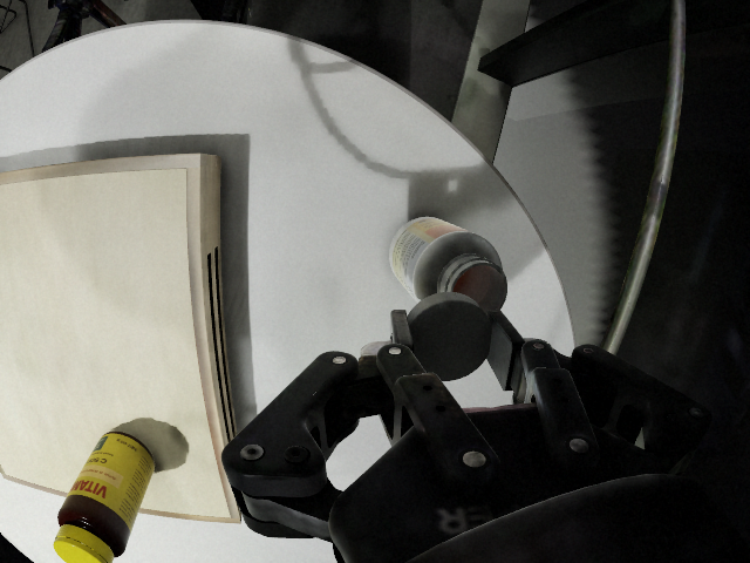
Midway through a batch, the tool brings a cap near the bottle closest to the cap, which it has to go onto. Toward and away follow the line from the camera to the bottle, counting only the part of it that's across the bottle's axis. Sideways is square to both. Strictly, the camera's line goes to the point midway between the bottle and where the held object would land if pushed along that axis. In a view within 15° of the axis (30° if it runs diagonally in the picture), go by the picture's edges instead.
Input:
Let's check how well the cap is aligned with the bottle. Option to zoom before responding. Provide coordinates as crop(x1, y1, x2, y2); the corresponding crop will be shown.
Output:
crop(300, 170, 550, 420)
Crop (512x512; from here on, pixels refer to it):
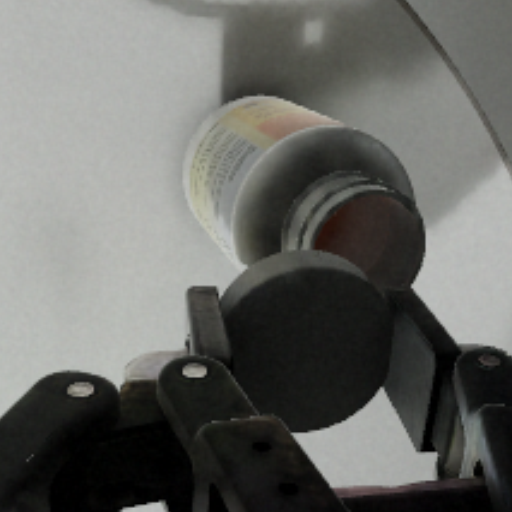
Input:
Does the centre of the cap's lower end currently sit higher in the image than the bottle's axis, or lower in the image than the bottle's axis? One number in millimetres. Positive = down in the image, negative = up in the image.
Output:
+25.5
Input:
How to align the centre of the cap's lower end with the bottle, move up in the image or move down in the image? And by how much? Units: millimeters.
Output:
Up, 25.5 mm
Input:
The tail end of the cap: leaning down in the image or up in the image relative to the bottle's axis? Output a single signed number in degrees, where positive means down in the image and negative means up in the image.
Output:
+6
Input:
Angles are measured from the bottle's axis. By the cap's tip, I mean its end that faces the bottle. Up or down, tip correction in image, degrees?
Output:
Down 6°
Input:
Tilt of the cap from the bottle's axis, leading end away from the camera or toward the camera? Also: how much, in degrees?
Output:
Away, 7 deg
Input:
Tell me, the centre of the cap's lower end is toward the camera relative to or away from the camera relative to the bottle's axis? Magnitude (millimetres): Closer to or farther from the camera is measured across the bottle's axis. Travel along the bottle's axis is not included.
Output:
Toward, 13.4 mm
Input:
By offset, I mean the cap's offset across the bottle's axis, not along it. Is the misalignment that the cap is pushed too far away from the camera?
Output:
No
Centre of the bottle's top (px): [368, 254]
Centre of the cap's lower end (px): [298, 333]
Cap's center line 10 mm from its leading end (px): [306, 352]
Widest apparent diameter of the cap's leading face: 178 px
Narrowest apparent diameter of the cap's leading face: 156 px
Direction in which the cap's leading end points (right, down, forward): [-0.02, -0.30, 0.96]
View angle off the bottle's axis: 32 deg
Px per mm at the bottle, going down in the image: 3.8
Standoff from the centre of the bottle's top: 22.3 mm
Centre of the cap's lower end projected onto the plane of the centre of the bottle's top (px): [267, 297]
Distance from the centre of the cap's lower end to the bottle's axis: 28.8 mm
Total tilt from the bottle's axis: 9 deg
